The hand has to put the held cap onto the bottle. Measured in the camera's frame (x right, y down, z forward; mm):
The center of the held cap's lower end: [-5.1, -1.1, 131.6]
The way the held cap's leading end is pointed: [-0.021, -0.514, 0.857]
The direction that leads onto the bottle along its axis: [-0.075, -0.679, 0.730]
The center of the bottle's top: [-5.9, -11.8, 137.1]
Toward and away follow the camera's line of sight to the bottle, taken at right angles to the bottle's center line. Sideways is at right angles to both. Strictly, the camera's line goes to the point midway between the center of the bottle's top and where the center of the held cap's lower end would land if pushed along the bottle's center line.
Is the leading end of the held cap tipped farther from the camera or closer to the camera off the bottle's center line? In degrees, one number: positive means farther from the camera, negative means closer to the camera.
12
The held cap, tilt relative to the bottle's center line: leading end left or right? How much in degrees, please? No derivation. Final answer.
Right, 3°
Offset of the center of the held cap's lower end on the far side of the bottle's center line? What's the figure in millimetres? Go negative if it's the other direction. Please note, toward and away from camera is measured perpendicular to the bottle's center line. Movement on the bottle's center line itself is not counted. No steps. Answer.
4.1
